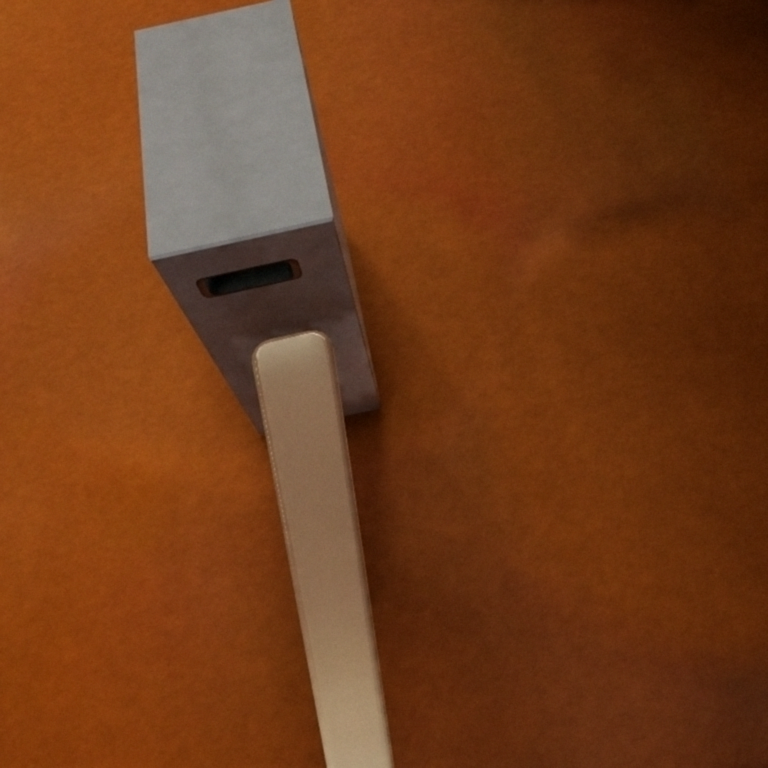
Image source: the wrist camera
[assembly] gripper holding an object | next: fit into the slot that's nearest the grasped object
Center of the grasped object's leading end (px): (290, 338)
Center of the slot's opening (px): (249, 278)
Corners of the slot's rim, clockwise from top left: (202, 279), (289, 260), (295, 277), (211, 296)
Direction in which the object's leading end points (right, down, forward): [-0.19, -0.84, 0.50]
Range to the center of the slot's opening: 12.4 cm
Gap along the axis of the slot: 11.4 mm
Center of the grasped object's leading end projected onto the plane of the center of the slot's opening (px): (280, 275)
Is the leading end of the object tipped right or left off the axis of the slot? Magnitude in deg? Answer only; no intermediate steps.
0°
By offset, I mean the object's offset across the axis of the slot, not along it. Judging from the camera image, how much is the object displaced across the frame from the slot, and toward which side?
4.7 mm toward the right
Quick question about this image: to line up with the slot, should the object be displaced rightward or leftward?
It should be displaced leftward.
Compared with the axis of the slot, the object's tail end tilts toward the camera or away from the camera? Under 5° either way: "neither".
neither
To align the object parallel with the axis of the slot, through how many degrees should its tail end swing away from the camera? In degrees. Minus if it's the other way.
+3
